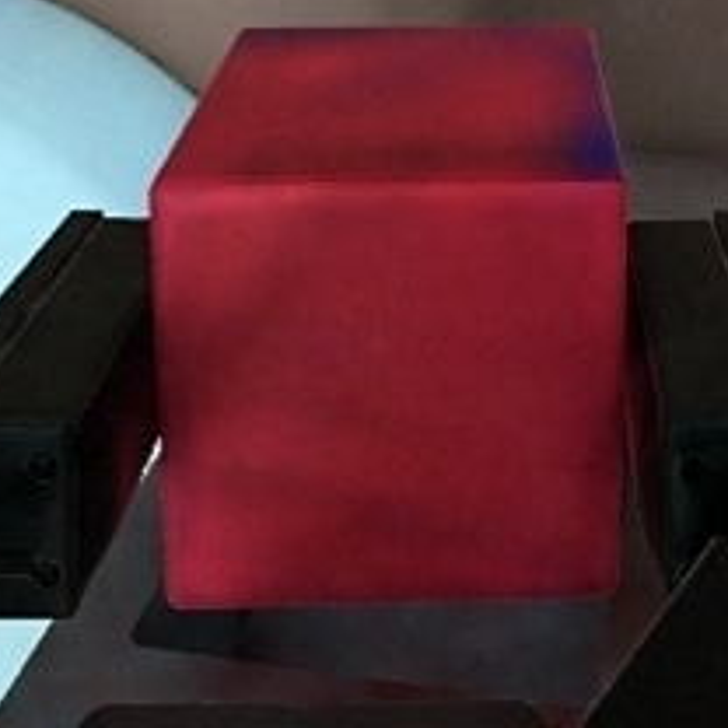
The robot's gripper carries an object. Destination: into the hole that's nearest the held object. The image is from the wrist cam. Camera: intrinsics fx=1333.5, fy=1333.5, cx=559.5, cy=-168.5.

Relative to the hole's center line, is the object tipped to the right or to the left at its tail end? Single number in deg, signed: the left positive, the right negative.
-1.5
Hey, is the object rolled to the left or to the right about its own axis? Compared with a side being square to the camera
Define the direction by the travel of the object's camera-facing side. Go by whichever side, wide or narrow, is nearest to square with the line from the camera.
Left
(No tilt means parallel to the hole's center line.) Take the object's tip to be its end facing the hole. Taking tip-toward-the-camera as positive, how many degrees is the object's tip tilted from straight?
4.5 degrees
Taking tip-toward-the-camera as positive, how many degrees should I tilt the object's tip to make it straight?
-4.5 degrees
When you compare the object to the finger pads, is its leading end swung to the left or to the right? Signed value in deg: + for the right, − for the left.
0.0
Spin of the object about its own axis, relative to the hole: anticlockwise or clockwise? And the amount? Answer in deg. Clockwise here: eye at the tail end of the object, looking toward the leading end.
11.9° anticlockwise
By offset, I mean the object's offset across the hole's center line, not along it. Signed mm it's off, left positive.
1.0 mm
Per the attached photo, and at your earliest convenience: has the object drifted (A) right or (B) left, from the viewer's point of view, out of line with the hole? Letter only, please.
B
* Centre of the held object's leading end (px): (408, 461)
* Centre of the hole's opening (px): (417, 493)
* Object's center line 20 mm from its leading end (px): (406, 316)
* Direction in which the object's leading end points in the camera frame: [-0.01, 0.98, 0.17]
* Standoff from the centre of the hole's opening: 0.0049 m
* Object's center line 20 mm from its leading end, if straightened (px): (402, 323)
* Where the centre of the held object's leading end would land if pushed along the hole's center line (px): (409, 494)
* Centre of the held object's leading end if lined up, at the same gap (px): (416, 461)
